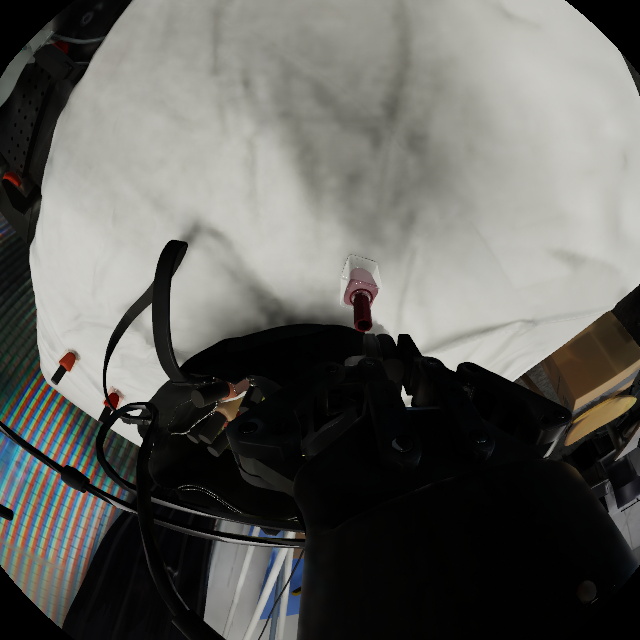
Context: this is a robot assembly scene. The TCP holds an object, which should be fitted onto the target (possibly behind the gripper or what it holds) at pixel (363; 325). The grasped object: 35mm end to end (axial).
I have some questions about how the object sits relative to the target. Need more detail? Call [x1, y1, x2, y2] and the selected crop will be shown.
[340, 310, 450, 420]
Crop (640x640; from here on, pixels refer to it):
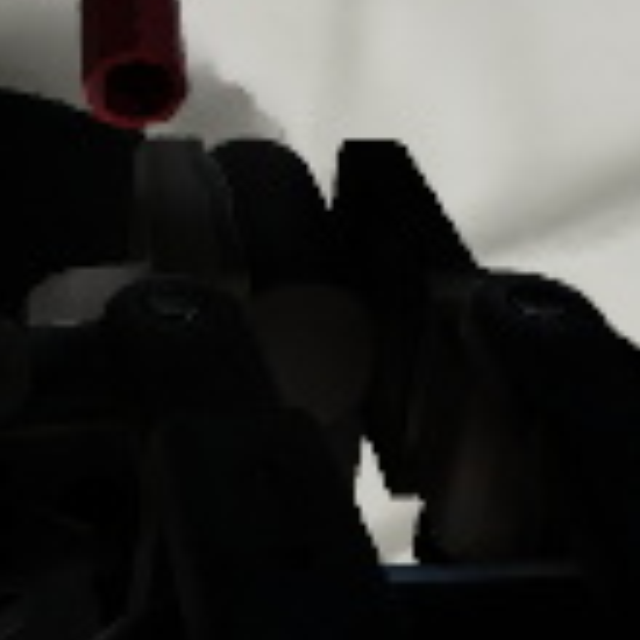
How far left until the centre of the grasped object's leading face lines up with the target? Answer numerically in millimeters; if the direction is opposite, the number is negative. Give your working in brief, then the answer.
Leading end at [245, 204], target at [136, 90]
Gap along the axis ≈ 14.4 mm
Pushed straight on, it lands at [234, 118]
Its miss has a component of 94.4 px right
Scale that way ≈ 8.36 px/mm
Offset = 94.4 / 8.36 = 11.3 mm
Answer: 11.3
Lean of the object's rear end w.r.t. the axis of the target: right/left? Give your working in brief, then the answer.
Leading end at [245, 204]
30 mm back along its center line: [290, 334]
If it were straight, that would be at [271, 414]
The difference has a component of 23.3 px right
At about 10.03 px/mm, that's 23.3 / 10.03 = 2.3 mm
Its rear end leans asin(2.3 / 30) = 4° that way, so its leading end points left
Answer: Right
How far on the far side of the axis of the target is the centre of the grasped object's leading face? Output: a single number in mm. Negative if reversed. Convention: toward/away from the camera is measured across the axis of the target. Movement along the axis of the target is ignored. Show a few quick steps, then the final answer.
Leading end at [245, 204], target at [136, 90]
Gap along the axis ≈ 14.4 mm
Pushed straight on, it lands at [234, 118]
Its miss has a component of 38.6 px away from the camera
Scale that way ≈ 6.23 px/mm
Offset = 38.6 / 6.23 = 6.2 mm
Answer: 6.2
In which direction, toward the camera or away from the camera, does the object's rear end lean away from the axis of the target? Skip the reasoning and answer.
Toward
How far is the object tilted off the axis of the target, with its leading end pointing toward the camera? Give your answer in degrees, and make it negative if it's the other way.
-20
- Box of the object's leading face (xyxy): [172, 135, 318, 269]
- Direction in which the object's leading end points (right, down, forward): [0.06, -0.34, 0.94]
